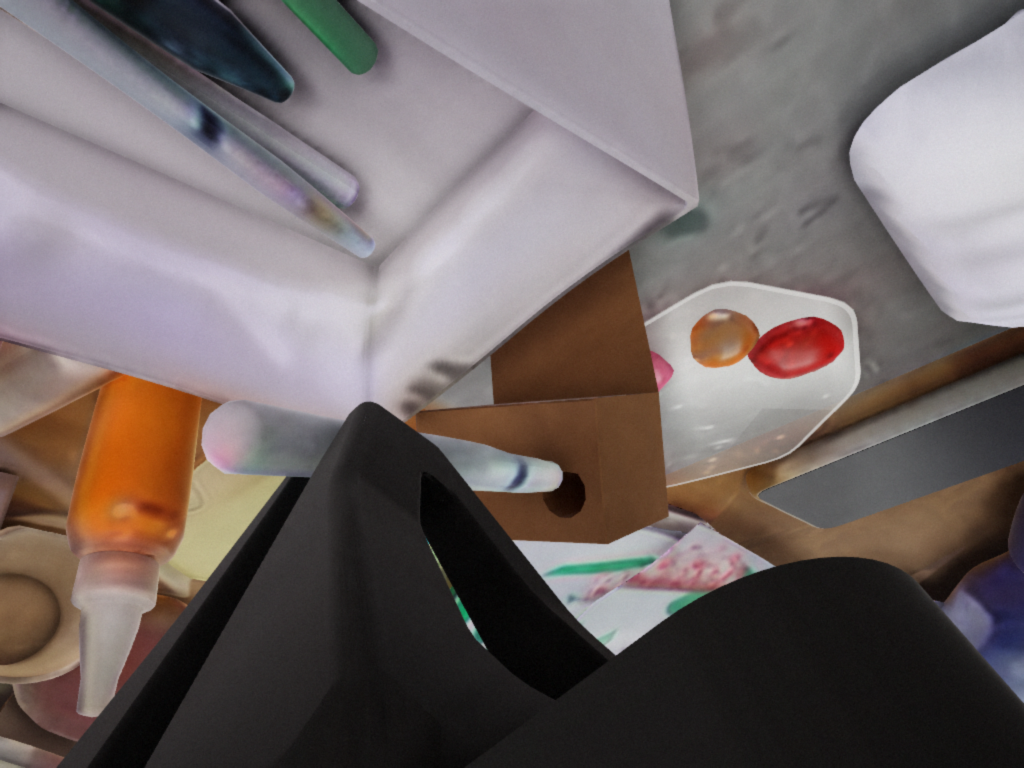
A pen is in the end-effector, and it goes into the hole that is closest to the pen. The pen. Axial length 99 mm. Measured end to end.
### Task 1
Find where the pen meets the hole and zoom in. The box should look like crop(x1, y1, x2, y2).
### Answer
crop(440, 400, 640, 600)
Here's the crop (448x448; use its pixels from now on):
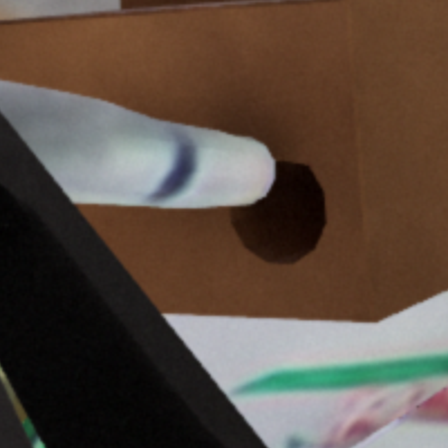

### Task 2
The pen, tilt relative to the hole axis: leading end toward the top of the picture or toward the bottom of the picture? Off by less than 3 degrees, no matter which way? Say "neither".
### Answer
Down

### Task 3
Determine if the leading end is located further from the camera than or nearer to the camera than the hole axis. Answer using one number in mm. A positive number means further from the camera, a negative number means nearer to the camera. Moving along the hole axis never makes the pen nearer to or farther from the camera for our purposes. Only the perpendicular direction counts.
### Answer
0.9

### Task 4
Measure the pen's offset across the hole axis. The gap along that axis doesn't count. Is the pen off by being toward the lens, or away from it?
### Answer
Away from the lens, 0.9 mm.

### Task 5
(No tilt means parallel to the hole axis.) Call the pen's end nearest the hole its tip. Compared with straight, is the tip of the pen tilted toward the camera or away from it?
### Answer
The tip is tilted 12° away from the camera.

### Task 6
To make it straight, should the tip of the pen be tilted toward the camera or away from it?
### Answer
The tip should be tilted 12° toward the camera.

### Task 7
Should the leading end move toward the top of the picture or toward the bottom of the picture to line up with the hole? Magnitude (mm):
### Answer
Down, 4.1 mm

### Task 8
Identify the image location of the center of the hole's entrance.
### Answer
(276, 207)

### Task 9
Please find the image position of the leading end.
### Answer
(249, 171)

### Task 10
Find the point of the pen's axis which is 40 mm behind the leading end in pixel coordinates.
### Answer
(65, 149)

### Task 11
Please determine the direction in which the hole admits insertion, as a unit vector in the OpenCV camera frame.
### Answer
[0.55, -0.03, 0.84]

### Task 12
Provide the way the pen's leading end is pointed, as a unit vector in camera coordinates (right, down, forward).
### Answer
[0.40, 0.15, 0.90]

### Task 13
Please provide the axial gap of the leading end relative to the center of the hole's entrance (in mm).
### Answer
1.7 mm

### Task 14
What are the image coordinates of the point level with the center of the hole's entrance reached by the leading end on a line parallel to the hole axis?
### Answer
(258, 169)
